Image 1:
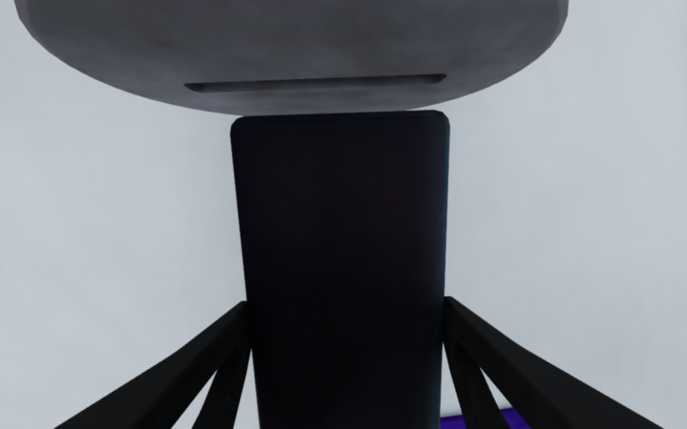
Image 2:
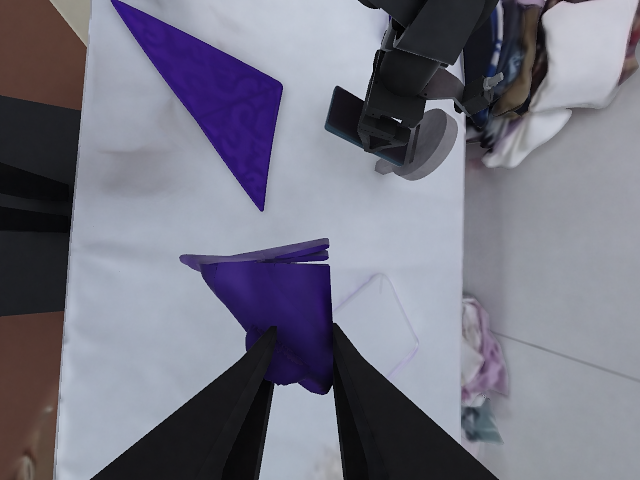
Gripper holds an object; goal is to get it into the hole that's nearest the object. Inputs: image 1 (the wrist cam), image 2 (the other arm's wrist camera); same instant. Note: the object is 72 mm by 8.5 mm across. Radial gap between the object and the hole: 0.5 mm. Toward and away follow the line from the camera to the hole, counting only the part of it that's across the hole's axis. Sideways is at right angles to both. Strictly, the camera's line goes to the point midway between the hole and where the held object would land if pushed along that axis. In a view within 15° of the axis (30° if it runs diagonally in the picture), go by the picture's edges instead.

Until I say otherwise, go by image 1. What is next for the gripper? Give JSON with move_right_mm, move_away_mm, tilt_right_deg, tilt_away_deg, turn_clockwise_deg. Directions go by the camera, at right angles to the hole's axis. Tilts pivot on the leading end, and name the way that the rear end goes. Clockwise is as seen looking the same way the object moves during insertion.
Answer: {"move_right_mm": -6.9, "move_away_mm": -11.5, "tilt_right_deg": 0, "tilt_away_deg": -1, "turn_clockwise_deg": 0}
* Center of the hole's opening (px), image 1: (315, 83)
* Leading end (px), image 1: (339, 113)
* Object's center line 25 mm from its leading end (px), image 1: (341, 189)
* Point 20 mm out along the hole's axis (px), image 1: (319, 155)
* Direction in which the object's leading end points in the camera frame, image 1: [-0.03, -0.98, -0.18]
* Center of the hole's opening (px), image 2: (414, 143)
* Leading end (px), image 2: (406, 148)
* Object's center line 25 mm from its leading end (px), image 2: (395, 142)
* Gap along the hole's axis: 6.3 mm
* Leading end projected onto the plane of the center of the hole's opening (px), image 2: (408, 150)
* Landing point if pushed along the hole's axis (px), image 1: (338, 93)
